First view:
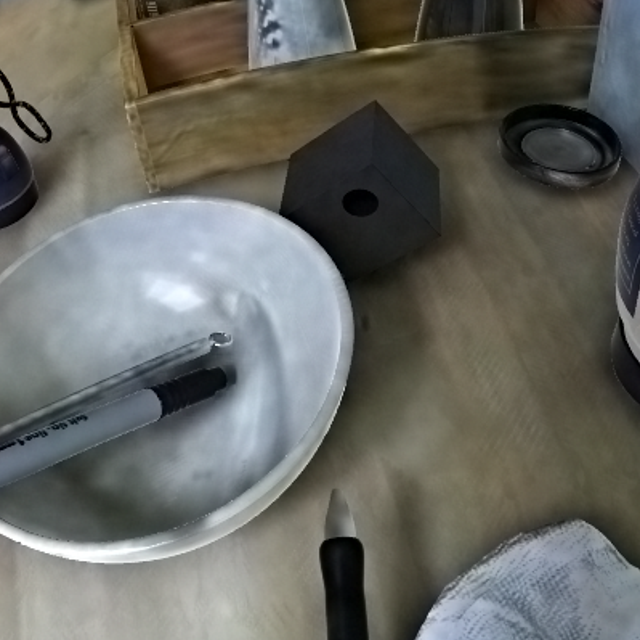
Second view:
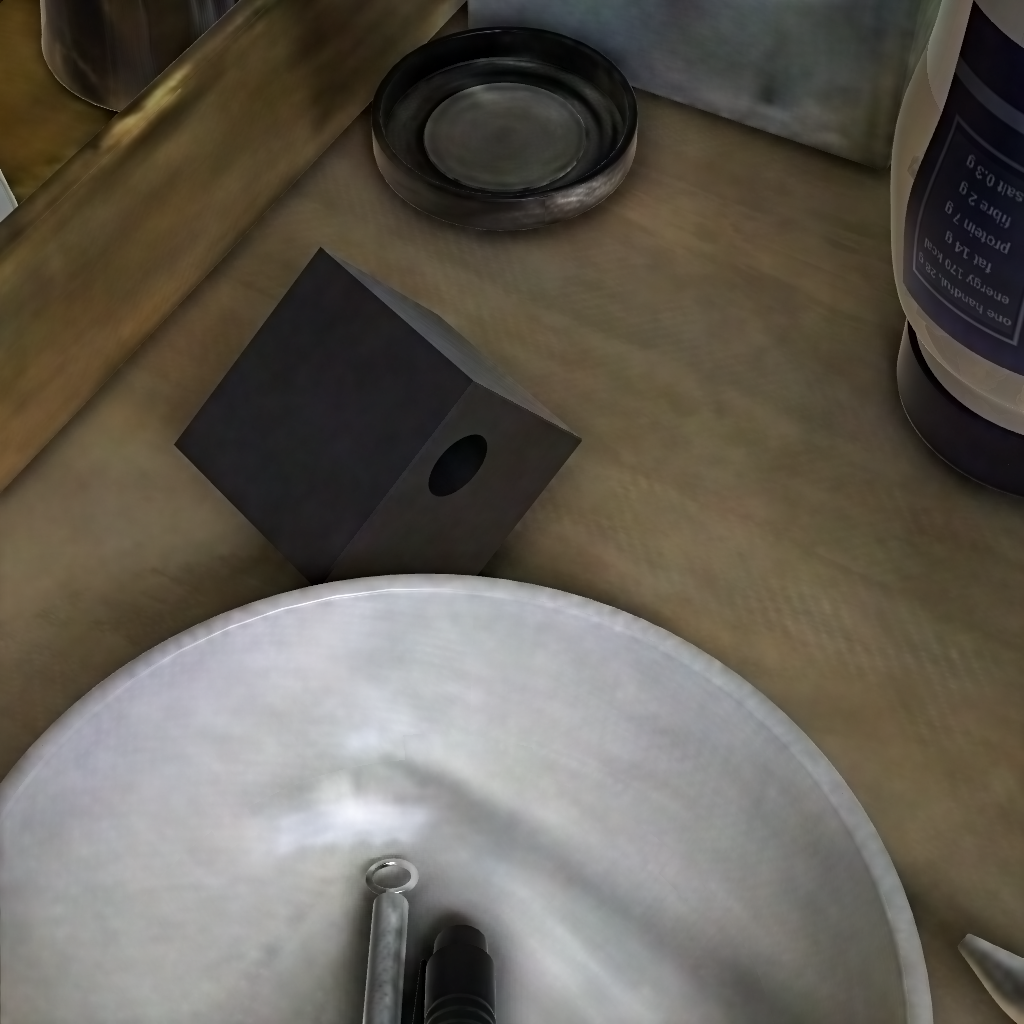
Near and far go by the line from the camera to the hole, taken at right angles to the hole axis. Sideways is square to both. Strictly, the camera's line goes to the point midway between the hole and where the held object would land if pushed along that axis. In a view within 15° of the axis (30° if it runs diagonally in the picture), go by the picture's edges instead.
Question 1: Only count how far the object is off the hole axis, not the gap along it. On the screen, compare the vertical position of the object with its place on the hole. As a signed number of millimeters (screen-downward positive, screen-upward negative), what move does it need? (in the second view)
-1.5 mm
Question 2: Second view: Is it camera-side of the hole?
No.
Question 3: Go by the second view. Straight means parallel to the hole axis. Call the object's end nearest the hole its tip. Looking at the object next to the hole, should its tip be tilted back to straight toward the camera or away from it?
Its tip should be tilted back away from the camera.
